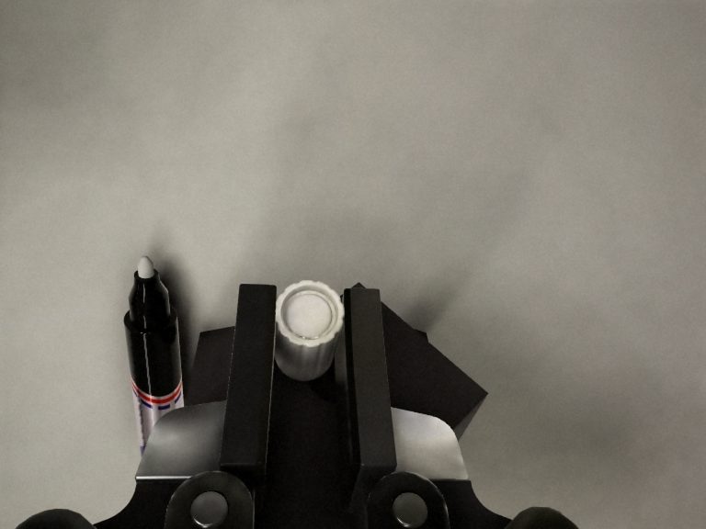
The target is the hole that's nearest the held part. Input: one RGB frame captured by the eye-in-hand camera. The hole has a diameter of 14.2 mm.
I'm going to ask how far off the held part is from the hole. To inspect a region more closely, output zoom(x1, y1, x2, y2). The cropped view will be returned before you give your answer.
zoom(180, 240, 400, 460)
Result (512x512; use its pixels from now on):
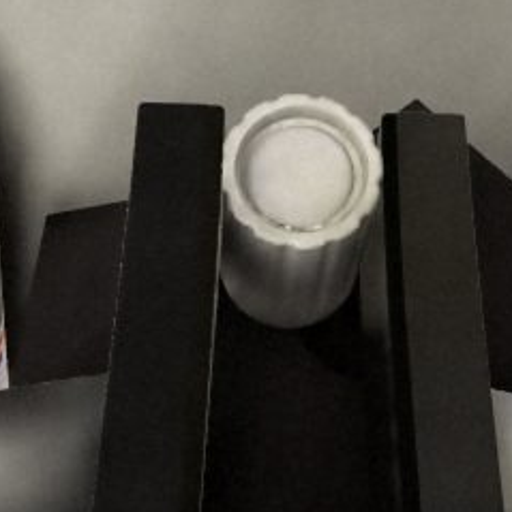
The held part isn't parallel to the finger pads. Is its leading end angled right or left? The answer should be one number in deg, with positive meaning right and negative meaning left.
0.9
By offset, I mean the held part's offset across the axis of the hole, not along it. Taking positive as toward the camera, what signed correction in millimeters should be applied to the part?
+2.6 mm
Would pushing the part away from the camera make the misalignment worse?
Yes
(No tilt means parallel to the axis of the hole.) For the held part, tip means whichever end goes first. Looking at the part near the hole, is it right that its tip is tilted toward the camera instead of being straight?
No
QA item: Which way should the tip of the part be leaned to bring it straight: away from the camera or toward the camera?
The tip should be leaned 16.1° toward the camera.
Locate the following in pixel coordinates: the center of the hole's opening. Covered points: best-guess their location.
(368, 313)
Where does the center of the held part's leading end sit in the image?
(289, 259)
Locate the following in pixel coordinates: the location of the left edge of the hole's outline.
(296, 301)
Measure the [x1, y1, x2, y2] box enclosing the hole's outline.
[295, 251, 440, 380]
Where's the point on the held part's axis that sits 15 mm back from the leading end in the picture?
(295, 214)
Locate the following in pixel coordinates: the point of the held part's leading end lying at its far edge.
(301, 194)
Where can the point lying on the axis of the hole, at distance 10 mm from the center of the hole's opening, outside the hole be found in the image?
(379, 260)
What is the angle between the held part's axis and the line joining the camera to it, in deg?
15.2
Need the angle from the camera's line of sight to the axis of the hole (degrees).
29.8
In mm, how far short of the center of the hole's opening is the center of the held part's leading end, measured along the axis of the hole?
3.2 mm
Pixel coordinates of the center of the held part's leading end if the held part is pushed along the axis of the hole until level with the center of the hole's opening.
(287, 276)
